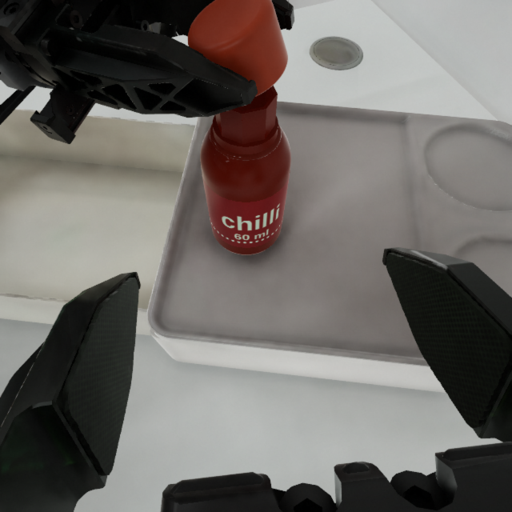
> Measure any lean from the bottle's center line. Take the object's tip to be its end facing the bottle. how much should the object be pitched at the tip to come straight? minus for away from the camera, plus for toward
+2°

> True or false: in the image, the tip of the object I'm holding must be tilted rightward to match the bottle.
False

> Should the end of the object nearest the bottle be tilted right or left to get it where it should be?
left

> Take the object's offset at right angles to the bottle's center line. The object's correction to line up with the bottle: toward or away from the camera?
Toward

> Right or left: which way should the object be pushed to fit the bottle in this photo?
It should be pushed to the left.

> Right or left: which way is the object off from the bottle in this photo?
It's off to the right.
